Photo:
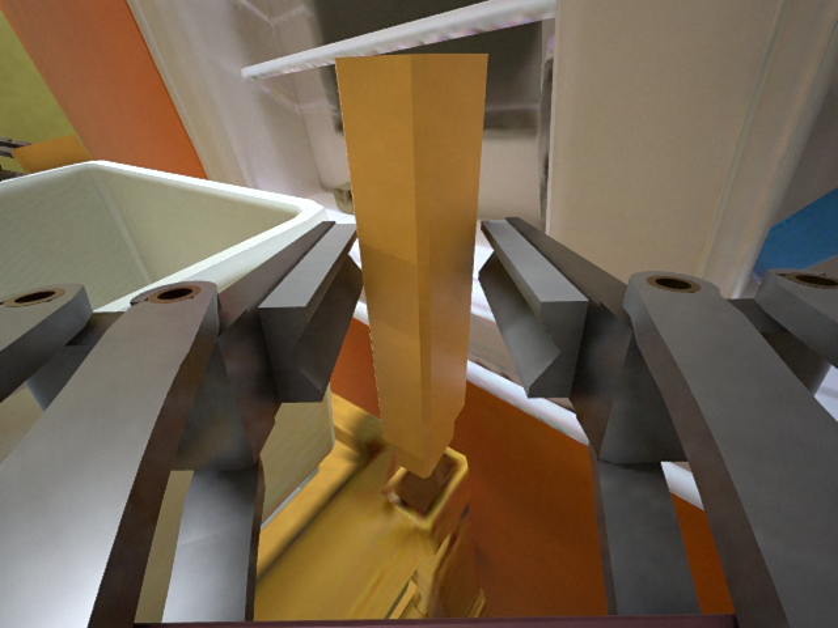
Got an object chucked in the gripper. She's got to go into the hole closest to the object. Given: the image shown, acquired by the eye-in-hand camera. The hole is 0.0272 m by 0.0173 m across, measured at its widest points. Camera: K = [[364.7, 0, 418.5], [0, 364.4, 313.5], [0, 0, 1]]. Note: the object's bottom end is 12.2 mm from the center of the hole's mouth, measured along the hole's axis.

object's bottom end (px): (425,447)
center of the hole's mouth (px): (424,476)
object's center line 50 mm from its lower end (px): (423,363)
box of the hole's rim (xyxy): [390, 445, 456, 512]
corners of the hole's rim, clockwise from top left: (426,445), (456,462), (421,512), (390,490)
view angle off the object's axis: 35°
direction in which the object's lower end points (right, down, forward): [0.03, 0.82, 0.57]
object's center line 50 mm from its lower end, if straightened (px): (406,363)
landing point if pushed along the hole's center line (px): (429,464)
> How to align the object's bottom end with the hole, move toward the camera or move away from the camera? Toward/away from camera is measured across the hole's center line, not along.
toward
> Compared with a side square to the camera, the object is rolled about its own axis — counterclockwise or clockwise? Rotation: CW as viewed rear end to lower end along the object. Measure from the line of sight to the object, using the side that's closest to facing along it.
clockwise
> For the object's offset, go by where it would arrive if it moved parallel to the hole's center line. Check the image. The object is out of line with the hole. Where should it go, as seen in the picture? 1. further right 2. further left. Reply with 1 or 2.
2
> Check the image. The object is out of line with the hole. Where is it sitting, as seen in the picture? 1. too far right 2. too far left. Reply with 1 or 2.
1
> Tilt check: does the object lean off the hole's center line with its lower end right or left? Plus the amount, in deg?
left, 7°
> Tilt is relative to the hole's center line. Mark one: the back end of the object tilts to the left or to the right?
right
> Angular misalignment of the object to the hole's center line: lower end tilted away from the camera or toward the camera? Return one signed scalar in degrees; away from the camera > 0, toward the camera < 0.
+2
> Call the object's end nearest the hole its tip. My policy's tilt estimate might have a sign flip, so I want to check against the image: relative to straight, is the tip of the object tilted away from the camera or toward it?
The tip is tilted away from the camera.
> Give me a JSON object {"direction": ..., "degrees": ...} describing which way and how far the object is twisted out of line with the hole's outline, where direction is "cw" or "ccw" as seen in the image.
{"direction": "ccw", "degrees": 7}
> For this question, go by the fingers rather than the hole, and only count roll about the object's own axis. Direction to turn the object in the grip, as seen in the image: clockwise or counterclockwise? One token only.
counterclockwise
